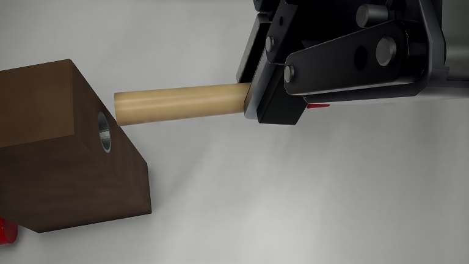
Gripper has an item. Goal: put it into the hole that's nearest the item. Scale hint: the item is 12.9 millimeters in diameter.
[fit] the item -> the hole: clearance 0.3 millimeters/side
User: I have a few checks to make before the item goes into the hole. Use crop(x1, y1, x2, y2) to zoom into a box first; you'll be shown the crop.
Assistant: crop(90, 40, 260, 210)
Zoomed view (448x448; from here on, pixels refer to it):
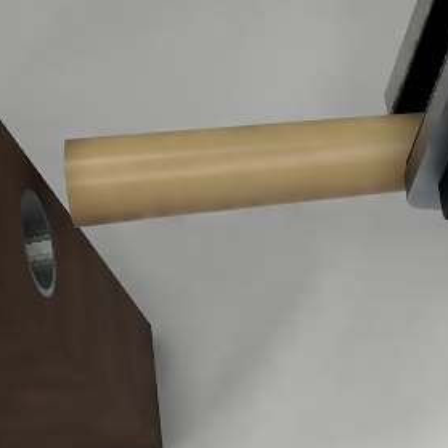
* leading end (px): (70, 183)
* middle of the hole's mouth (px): (38, 243)
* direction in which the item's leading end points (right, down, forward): [-0.99, 0.10, -0.12]
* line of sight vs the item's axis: 84°
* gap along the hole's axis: 5 mm
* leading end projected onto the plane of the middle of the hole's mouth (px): (38, 189)
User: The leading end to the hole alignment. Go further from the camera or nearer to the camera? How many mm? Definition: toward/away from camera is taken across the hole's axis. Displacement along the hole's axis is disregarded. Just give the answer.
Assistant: nearer, 5 mm
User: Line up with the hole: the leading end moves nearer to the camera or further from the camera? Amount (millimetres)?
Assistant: nearer, 5 mm
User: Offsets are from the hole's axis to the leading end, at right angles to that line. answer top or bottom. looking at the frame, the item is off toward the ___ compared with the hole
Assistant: top
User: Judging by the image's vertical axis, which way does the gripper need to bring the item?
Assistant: Down
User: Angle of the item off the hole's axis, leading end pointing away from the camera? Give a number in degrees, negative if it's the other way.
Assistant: -7
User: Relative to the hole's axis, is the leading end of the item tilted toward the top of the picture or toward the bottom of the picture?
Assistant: up
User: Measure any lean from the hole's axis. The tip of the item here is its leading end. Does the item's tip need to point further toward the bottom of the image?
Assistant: Yes
